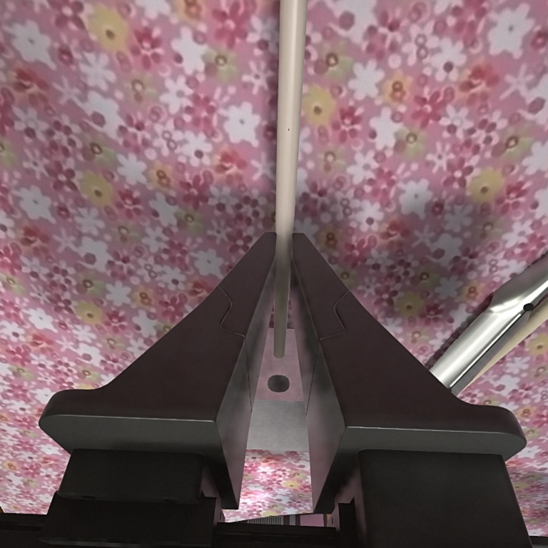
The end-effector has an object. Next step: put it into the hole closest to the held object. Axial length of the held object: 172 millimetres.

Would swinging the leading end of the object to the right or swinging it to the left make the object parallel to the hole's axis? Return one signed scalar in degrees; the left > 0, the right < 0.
0
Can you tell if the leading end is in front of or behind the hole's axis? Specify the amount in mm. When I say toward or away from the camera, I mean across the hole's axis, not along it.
in front, 2 mm
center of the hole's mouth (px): (278, 383)
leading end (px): (279, 354)
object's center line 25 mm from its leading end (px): (281, 304)
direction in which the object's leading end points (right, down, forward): [-0.02, 0.82, 0.57]
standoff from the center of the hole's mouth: 19 mm
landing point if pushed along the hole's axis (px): (277, 387)
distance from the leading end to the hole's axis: 2 mm
